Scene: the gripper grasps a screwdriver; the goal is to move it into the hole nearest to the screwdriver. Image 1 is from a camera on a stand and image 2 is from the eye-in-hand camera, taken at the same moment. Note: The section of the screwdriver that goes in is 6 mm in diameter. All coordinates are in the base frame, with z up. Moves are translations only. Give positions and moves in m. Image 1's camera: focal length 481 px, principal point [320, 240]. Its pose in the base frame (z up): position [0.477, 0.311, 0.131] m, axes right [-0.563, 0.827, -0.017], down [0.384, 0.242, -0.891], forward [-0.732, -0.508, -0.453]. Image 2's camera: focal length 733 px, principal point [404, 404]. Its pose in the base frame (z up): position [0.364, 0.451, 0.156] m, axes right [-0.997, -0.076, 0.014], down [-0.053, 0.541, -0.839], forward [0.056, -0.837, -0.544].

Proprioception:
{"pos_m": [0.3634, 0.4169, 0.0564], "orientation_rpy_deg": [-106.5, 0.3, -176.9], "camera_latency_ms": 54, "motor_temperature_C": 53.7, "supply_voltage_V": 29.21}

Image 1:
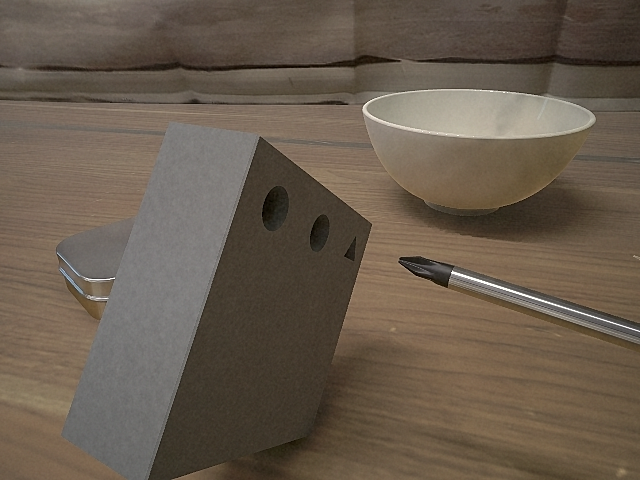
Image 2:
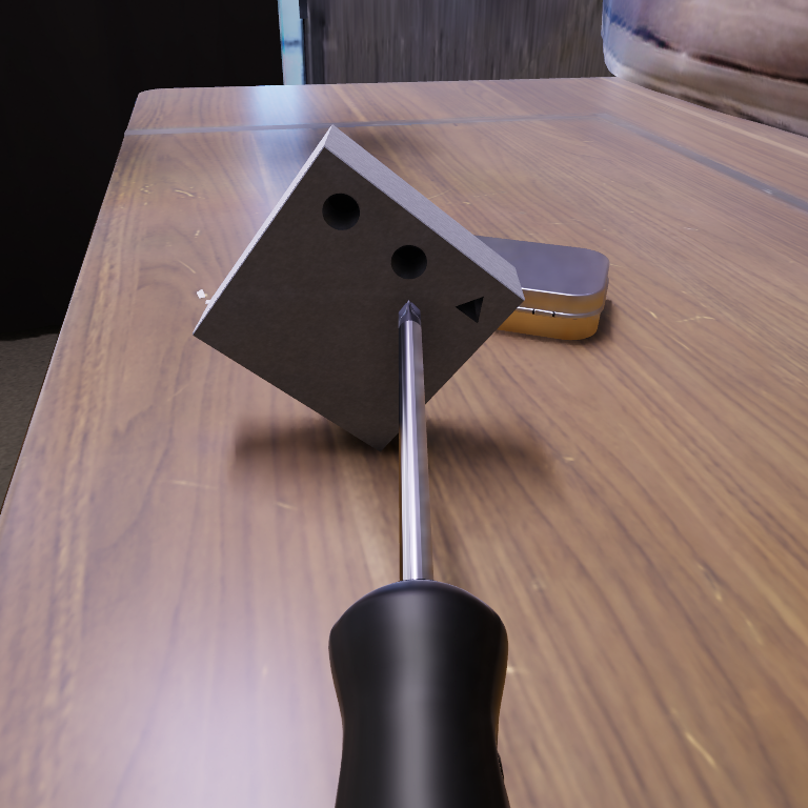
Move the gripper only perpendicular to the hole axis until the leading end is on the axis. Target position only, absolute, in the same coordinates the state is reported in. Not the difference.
[0.3635, 0.4169, 0.0587]
